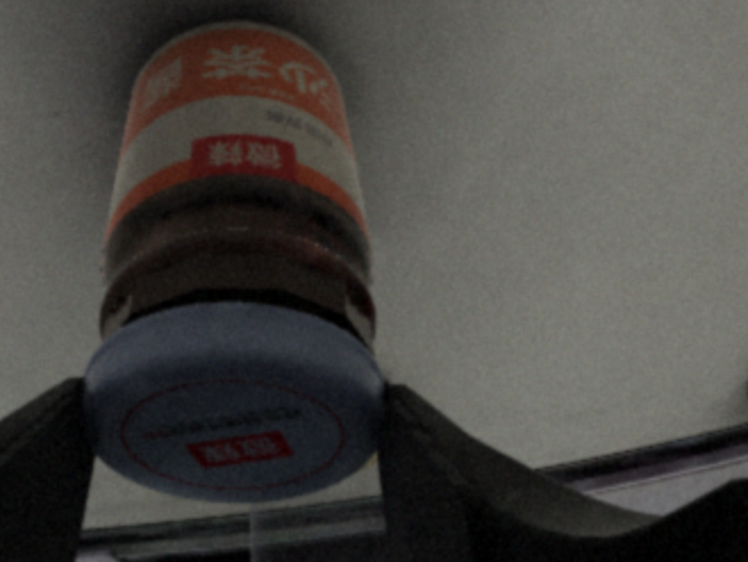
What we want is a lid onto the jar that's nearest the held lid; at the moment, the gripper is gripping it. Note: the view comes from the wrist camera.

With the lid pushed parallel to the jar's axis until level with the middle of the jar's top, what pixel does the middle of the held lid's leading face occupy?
(233, 392)
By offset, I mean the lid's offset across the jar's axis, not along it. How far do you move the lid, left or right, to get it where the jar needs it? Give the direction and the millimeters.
0.8 mm right
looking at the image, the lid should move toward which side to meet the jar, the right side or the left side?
the right side
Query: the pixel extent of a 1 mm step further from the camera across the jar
2.8
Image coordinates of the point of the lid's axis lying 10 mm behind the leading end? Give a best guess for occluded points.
(232, 438)
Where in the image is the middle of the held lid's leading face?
(233, 396)
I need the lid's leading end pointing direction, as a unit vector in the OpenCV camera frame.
[0.02, -0.80, 0.60]
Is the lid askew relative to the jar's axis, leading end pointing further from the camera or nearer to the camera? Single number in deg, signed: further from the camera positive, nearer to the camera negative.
-0.5
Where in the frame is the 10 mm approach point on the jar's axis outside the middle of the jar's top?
(237, 419)
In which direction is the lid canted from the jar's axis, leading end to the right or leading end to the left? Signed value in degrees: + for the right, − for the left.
0.9
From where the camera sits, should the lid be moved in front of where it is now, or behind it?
in front
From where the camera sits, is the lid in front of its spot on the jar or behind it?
behind
